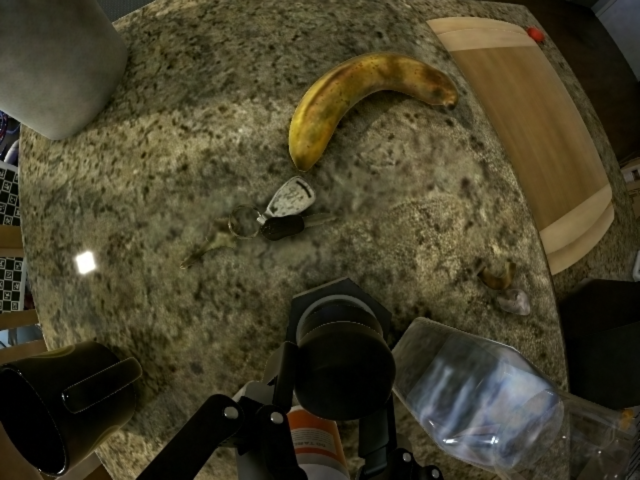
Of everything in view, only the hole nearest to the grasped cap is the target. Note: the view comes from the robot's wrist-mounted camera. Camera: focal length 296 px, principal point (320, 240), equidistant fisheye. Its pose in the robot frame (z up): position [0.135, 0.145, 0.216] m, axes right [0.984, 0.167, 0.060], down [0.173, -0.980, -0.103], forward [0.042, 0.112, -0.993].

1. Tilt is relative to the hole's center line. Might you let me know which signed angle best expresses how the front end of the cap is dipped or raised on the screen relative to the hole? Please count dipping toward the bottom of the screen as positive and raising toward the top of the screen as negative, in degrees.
-26°

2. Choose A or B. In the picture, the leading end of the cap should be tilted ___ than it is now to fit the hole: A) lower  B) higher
A

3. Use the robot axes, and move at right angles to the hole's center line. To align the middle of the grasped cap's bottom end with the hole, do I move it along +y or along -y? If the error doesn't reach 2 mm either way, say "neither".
-y

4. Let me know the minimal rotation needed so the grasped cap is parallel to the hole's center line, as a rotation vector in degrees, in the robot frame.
[-27, 0, 0]

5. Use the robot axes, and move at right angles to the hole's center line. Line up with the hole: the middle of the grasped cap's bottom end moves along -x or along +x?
+x

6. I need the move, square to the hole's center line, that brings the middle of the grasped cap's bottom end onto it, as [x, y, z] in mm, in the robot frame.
[2.3, -3.2, 0.0]

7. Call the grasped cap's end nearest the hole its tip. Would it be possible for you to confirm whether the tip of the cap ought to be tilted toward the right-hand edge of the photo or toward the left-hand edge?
It ought to be tilted toward the left-hand edge.

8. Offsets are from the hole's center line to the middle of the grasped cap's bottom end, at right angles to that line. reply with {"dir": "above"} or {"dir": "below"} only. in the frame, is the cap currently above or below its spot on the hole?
{"dir": "above"}
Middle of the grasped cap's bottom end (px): (340, 339)
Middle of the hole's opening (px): (338, 336)
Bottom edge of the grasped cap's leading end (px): (339, 368)
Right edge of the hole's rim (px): (375, 334)
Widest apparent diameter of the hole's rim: 75 px
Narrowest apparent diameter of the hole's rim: 71 px
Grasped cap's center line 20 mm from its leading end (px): (342, 363)
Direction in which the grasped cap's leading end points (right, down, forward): [0.03, -0.34, 0.94]
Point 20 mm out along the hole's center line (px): (342, 343)
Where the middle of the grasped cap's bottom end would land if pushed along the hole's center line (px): (335, 330)
